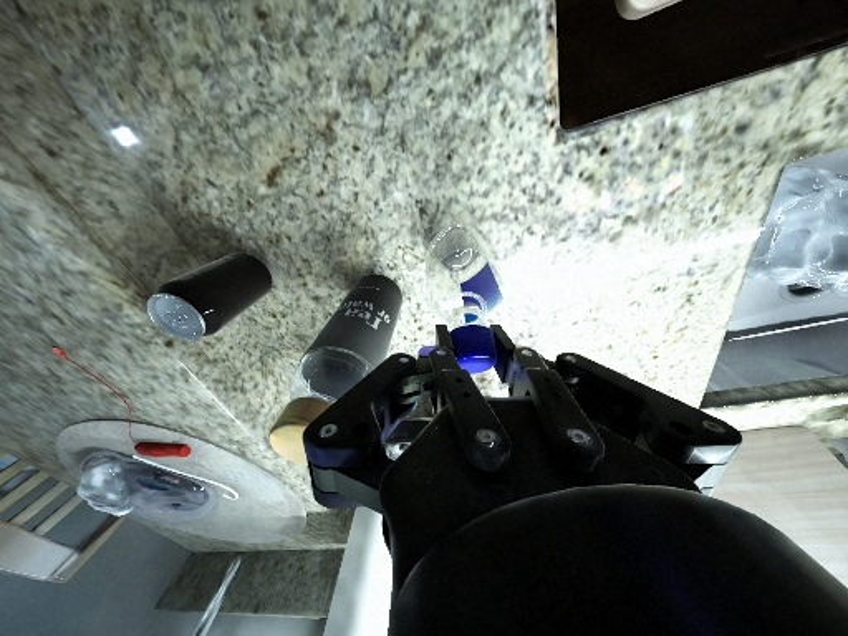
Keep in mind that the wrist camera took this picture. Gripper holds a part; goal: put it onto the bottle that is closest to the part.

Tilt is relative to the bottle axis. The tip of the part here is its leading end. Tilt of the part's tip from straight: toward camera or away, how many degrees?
Toward, 24°
